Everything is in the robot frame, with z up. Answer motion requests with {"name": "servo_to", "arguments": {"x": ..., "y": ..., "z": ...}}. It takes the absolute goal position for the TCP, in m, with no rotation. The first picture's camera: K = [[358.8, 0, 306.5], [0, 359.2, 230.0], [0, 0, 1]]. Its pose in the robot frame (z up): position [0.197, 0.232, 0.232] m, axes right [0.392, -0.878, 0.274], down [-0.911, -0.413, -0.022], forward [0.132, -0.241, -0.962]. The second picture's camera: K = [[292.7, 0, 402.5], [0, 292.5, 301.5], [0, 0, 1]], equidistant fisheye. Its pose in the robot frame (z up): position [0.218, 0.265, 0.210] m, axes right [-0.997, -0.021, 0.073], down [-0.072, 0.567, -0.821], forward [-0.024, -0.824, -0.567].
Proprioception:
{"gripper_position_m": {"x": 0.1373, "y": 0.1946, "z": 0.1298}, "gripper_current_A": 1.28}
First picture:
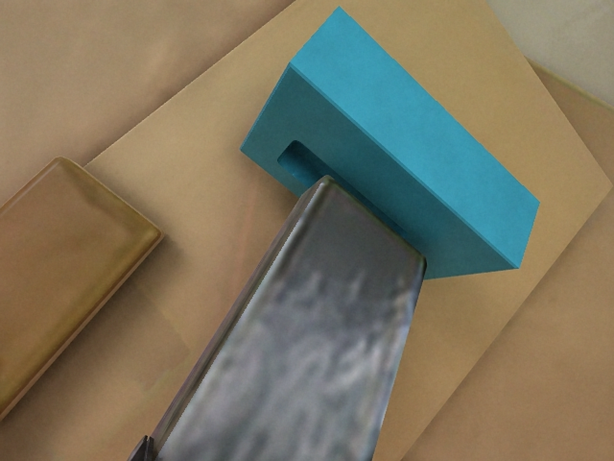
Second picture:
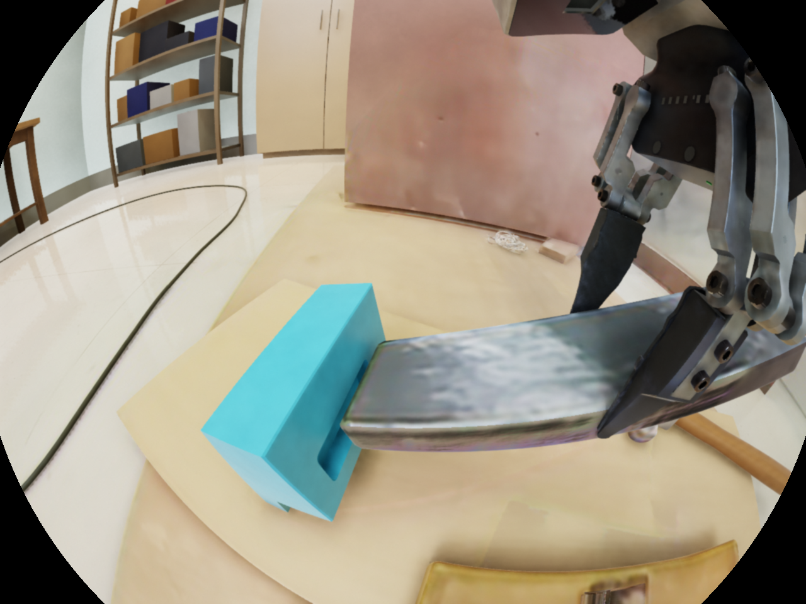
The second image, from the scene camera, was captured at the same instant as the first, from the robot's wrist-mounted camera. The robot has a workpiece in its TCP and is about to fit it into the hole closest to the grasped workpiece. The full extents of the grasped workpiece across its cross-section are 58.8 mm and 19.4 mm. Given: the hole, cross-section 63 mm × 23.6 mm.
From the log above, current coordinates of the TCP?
{"x": 0.1373, "y": 0.1946, "z": 0.1298}

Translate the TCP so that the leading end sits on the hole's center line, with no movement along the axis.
{"name": "servo_to", "arguments": {"x": 0.1396, "y": 0.2092, "z": 0.1260}}
